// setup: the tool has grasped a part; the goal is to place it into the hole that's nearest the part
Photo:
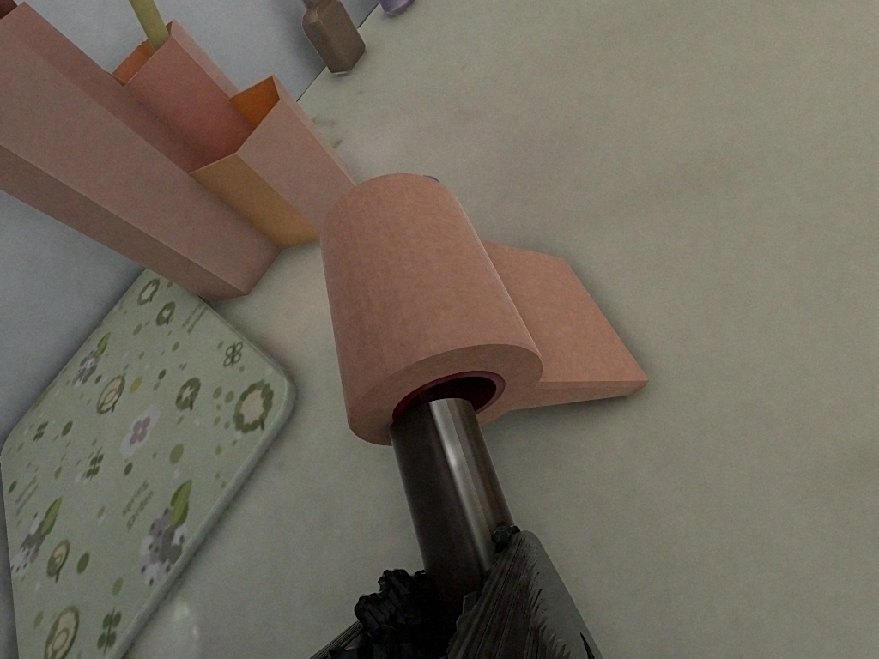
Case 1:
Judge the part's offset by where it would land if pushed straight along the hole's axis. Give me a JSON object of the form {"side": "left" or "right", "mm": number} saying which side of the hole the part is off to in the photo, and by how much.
{"side": "left", "mm": 4.5}
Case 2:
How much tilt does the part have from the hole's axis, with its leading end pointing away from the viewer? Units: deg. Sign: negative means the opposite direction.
0
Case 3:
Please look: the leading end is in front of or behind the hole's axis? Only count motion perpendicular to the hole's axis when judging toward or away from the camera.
behind
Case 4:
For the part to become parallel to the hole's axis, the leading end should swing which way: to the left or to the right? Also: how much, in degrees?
right, 1 deg
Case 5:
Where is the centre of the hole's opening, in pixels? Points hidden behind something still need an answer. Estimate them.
(450, 403)
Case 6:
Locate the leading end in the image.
(431, 420)
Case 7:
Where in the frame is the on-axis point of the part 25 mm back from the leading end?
(474, 559)
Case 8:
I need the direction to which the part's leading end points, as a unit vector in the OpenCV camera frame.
[-0.29, -0.77, 0.57]
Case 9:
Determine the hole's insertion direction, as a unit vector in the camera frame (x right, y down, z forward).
[-0.28, -0.78, 0.56]
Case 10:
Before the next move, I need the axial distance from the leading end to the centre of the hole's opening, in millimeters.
0.3 mm
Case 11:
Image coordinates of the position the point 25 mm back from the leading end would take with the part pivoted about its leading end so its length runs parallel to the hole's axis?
(472, 560)
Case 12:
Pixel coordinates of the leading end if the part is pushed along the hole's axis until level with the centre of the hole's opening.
(431, 419)
